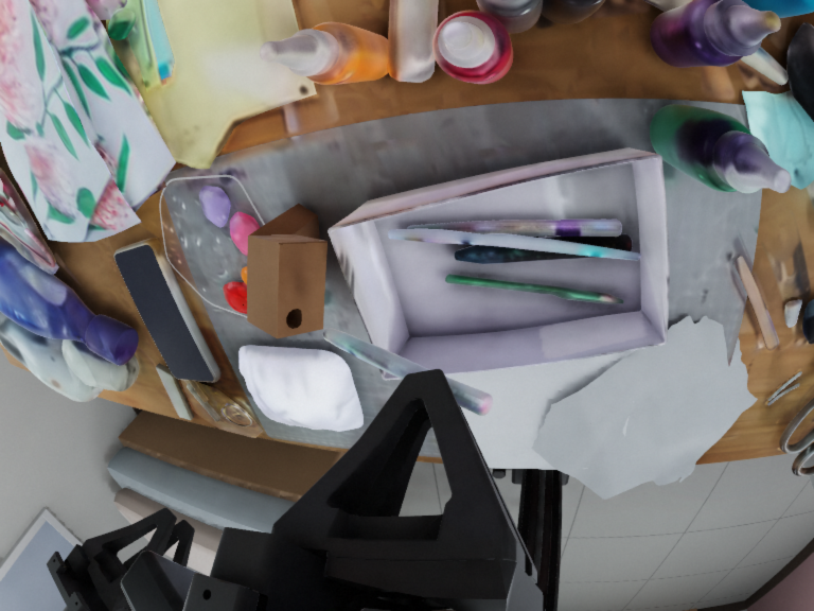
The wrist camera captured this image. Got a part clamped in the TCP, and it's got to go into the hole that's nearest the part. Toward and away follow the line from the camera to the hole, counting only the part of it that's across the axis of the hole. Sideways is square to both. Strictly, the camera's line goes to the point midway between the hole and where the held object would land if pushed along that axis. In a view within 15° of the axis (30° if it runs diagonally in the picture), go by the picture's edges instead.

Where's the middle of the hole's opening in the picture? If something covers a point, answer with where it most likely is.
x=295, y=318

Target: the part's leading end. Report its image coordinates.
x=326, y=333

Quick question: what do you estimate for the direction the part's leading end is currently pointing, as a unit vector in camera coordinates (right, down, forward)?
[-0.69, -0.21, 0.69]

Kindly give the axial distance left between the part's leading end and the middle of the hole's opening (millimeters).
24.7

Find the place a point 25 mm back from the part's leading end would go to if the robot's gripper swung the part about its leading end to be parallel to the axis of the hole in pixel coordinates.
x=360, y=348

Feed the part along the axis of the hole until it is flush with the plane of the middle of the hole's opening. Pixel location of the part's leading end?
x=299, y=320

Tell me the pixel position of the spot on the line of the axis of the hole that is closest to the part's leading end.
x=322, y=331

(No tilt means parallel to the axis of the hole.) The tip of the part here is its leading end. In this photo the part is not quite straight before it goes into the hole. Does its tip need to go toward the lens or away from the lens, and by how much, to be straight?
Toward the lens, 6°

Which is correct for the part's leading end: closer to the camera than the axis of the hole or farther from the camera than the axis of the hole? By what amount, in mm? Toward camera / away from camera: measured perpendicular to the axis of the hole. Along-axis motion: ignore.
3.1 mm farther
